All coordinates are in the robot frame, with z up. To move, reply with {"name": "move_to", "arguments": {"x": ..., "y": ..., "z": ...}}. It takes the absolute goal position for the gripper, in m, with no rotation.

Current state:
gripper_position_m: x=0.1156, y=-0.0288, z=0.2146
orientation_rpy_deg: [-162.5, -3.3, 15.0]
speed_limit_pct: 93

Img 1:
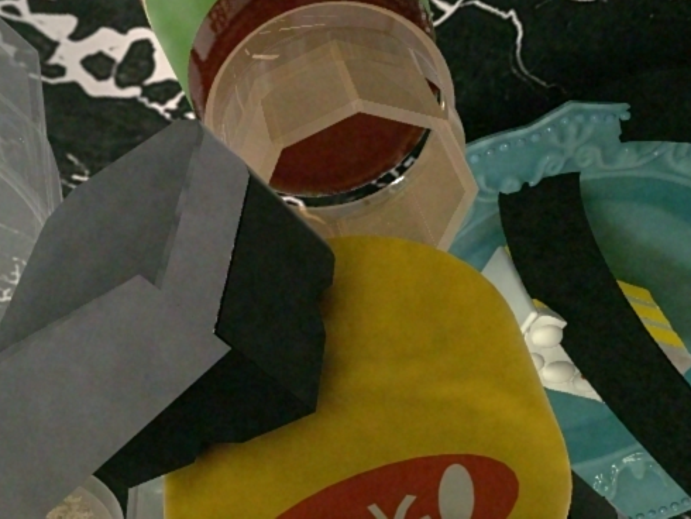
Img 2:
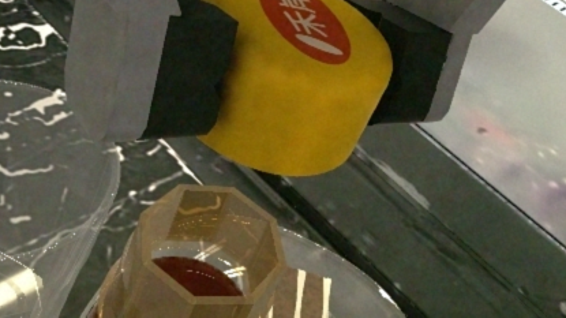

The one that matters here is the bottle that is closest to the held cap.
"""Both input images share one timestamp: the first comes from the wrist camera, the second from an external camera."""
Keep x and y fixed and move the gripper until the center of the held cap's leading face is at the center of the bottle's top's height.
{"name": "move_to", "arguments": {"x": 0.1156, "y": -0.0288, "z": 0.1900}}
